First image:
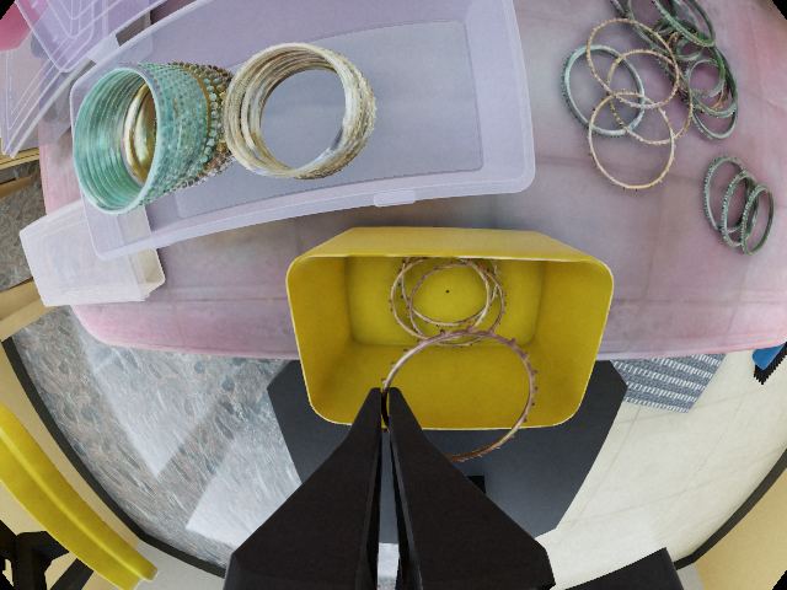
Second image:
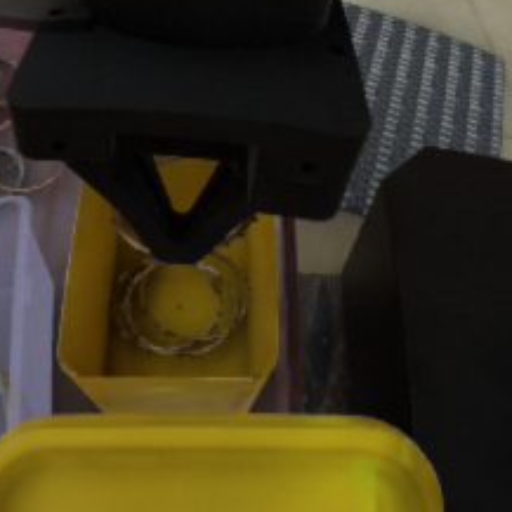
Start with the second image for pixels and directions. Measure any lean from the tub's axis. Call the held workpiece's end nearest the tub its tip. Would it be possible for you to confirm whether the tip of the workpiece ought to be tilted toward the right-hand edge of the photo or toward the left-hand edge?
It ought to be tilted toward the left-hand edge.
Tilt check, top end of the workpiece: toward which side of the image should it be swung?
Right
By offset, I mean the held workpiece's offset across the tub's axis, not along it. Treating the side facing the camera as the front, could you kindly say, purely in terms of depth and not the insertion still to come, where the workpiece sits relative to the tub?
Behind it
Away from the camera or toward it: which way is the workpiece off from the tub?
away
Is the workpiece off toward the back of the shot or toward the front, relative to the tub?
Toward the back
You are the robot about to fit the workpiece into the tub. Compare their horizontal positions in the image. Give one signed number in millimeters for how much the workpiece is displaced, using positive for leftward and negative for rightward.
-5.8 mm
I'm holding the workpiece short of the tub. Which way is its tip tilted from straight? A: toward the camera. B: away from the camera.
A
